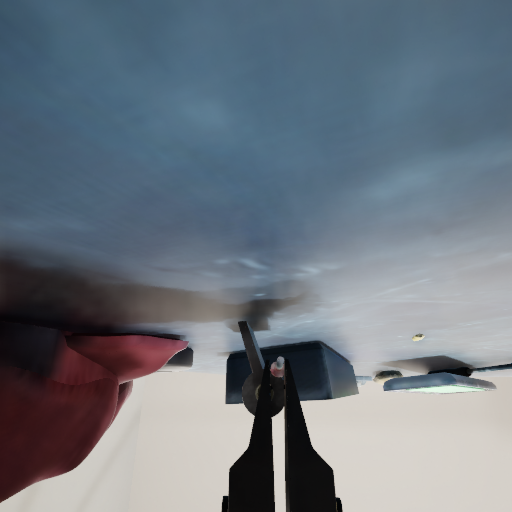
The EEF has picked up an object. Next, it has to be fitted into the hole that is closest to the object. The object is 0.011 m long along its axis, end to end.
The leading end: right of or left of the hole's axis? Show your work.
Leading end at [277, 370], hole at [264, 393]
Gap along the axis ≈ 3.1 mm
Pushed straight in, it lands at [278, 371]
Its miss has a component of 14.1 px right
Scale that way ≈ 2.6 px/mm
Offset = 14.1 / 2.6 = 5.4 mm
Final answer: right

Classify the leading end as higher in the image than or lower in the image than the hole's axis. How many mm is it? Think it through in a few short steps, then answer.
Leading end at [277, 370], hole at [264, 393]
Gap along the axis ≈ 3.1 mm
Pushed straight in, it lands at [278, 371]
Its miss has a component of 21.9 px up in the image
Scale that way ≈ 2.79 px/mm
Offset = 21.9 / 2.79 = 7.8 mm
Final answer: 7.8 mm higher

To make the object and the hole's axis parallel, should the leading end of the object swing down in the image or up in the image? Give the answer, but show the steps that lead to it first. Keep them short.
Leading end at [277, 370]
10 mm back along its center line: [280, 360]
If it were straight, that would be at [276, 369]
The difference has a component of 9.0 px up in the image
At about 2.98 px/mm, that's 9.0 / 2.98 = 3.0 mm
Its tail end leans asin(3.0 / 10) = 17° that way, so its leading end points down in the image
Final answer: up
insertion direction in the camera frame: [0.10, 0.38, 0.92]
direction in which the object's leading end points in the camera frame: [-0.04, 0.64, 0.77]
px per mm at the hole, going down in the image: 2.9
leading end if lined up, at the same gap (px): [263, 393]
